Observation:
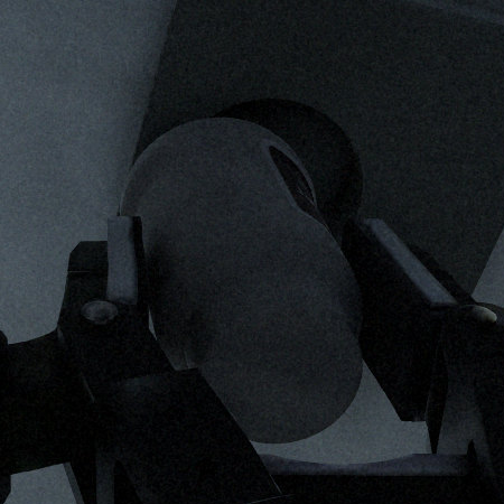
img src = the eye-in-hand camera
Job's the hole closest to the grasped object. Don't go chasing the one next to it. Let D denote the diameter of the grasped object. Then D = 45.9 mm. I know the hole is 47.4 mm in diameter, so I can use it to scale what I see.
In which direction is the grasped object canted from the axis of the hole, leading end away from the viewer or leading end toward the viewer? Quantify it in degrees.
away, 1°

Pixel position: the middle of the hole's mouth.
[266, 188]

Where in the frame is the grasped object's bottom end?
[214, 207]

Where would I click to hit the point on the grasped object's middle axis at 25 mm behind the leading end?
[230, 252]

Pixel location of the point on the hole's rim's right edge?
[363, 179]

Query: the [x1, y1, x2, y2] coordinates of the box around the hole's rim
[173, 98, 362, 271]

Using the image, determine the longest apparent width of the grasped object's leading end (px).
192 px

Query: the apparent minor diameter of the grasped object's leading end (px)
175 px

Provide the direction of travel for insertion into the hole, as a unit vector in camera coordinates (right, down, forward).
[0.12, -0.34, 0.93]

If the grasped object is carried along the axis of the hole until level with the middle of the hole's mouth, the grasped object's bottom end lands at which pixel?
[213, 186]

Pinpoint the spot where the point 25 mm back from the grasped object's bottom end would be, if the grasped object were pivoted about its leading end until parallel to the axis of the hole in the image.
[215, 256]

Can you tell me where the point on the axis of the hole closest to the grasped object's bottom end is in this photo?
[270, 209]
